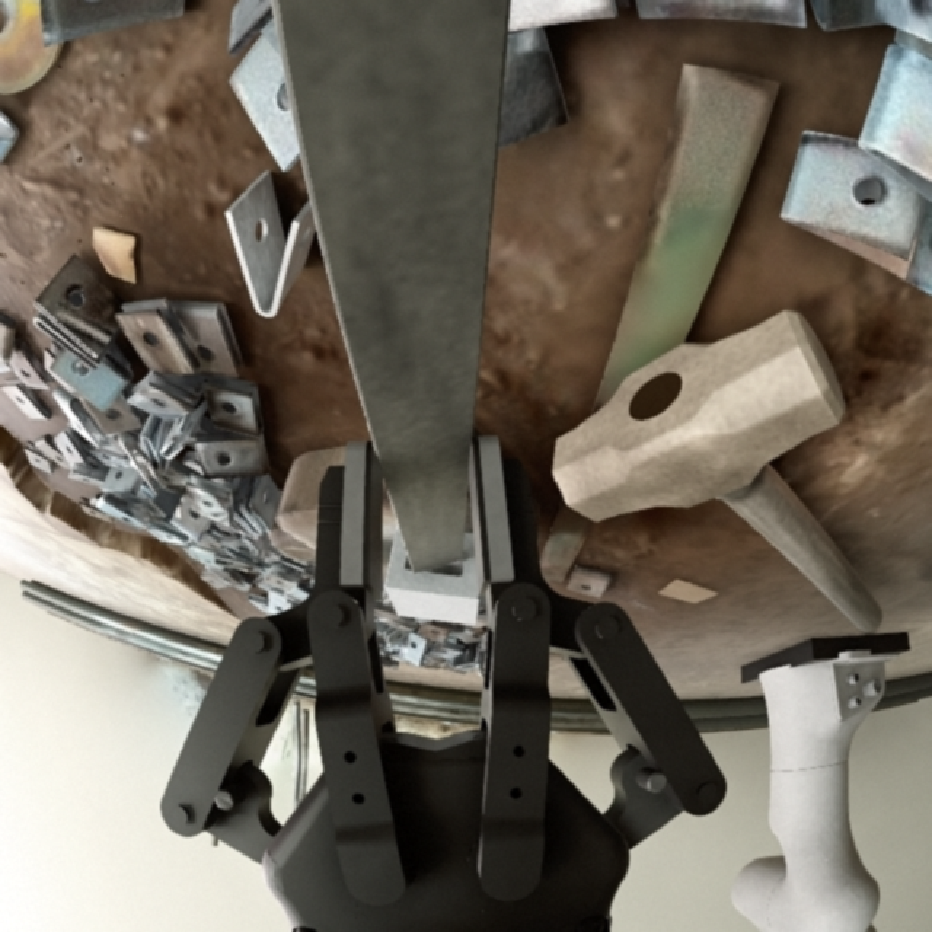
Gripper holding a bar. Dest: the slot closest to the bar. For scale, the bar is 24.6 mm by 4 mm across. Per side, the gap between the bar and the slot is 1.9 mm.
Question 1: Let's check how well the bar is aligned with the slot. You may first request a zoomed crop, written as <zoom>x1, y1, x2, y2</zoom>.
<zoom>370, 450, 520, 600</zoom>
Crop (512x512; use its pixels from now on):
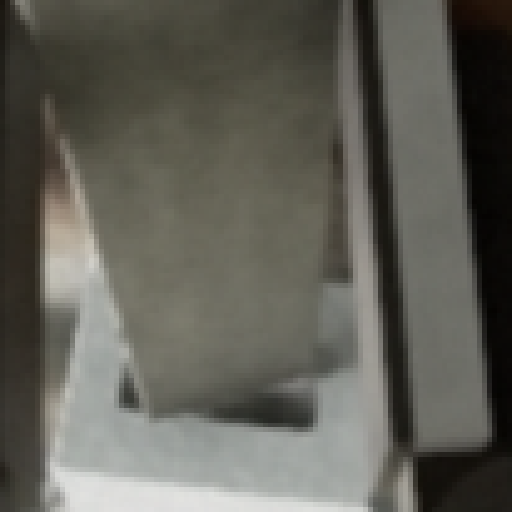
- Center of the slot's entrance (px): [218, 395]
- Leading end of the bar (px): [228, 387]
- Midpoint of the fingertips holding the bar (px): [187, 91]
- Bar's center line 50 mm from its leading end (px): [217, 280]
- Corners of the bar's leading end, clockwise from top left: [141, 398], [307, 350], [315, 376], [149, 424]
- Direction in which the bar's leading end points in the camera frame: [-0.03, 0.43, 0.90]
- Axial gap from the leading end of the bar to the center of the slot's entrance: 1 mm
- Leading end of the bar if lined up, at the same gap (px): [218, 393]
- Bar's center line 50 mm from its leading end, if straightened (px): [209, 232]
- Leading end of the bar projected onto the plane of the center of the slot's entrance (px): [228, 389]

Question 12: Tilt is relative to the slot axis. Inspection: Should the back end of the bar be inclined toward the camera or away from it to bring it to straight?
The back end should be inclined 7° away from the camera.

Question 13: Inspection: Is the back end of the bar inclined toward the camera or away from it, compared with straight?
The back end is inclined 7° toward the camera.

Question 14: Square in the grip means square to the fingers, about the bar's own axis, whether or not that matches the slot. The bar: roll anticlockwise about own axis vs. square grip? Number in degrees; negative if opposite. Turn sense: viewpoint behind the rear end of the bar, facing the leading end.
+14

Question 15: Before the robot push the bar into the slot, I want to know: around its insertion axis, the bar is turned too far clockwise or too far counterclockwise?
Too far counterclockwise

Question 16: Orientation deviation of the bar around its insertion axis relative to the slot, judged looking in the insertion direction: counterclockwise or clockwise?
counterclockwise
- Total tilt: 7°
